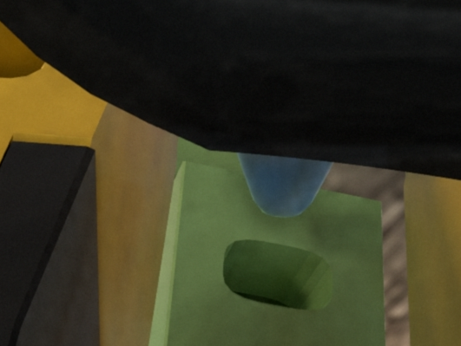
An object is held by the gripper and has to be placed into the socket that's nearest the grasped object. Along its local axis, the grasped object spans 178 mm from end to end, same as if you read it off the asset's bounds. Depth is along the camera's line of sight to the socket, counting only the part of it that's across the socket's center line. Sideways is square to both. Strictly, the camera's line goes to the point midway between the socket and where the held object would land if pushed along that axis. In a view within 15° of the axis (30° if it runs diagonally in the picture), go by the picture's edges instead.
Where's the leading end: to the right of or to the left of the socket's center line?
Left
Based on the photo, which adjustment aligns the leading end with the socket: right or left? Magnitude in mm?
Right, 3.9 mm
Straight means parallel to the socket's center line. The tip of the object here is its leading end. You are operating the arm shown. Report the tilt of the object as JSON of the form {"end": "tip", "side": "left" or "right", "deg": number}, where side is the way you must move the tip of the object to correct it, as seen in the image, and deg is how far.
{"end": "tip", "side": "left", "deg": 15}
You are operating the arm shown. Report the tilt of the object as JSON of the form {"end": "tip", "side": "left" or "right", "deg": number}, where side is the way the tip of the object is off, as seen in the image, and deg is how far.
{"end": "tip", "side": "right", "deg": 15}
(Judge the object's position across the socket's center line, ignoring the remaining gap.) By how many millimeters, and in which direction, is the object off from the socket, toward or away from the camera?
5.1 mm away from the camera
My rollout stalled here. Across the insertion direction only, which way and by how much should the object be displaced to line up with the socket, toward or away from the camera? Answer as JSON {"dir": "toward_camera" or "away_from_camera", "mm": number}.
{"dir": "toward_camera", "mm": 5.1}
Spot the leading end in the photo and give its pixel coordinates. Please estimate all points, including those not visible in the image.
(281, 208)
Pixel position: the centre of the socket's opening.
(278, 274)
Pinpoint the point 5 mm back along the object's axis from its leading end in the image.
(283, 184)
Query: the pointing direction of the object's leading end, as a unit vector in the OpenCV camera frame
[-0.04, 0.70, 0.72]
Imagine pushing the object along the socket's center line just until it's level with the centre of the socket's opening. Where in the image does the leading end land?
(270, 227)
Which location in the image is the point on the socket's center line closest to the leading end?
(290, 256)
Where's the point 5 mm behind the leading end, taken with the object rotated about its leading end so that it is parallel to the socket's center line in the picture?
(294, 187)
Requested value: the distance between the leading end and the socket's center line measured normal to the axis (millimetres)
6.4 mm
